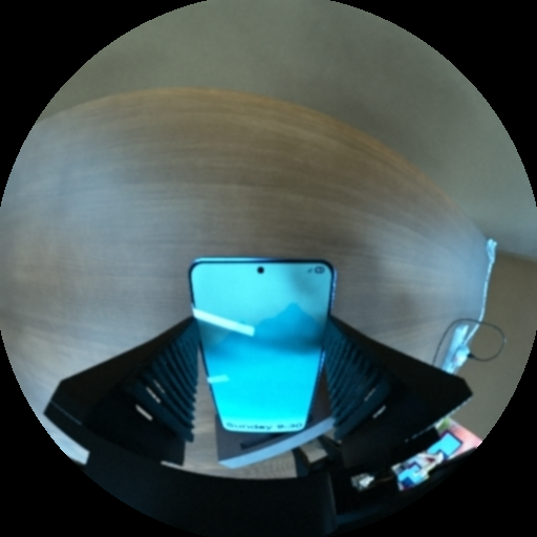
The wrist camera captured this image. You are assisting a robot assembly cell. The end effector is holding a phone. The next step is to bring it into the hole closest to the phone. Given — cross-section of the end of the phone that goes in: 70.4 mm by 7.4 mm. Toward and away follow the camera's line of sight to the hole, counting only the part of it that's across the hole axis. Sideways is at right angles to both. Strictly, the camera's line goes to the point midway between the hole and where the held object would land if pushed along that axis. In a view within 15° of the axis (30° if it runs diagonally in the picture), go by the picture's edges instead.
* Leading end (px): (263, 429)
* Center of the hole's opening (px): (275, 433)
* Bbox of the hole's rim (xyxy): [239, 411, 313, 450]
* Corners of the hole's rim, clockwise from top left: (239, 441), (309, 411), (313, 419), (241, 450)
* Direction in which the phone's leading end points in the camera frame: [-0.01, 0.97, 0.23]
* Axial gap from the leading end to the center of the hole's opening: 13.7 mm
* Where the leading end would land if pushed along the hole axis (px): (270, 434)
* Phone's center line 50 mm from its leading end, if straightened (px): (232, 403)
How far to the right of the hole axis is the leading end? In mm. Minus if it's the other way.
-3.3
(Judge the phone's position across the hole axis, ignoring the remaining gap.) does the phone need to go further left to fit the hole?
no
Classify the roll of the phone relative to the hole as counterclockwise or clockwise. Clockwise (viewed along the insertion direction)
Clockwise
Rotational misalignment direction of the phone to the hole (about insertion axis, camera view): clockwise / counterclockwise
clockwise
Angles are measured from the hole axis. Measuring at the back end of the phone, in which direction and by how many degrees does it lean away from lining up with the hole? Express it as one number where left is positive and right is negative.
-21°
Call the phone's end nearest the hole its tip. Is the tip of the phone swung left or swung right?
It's swung left.
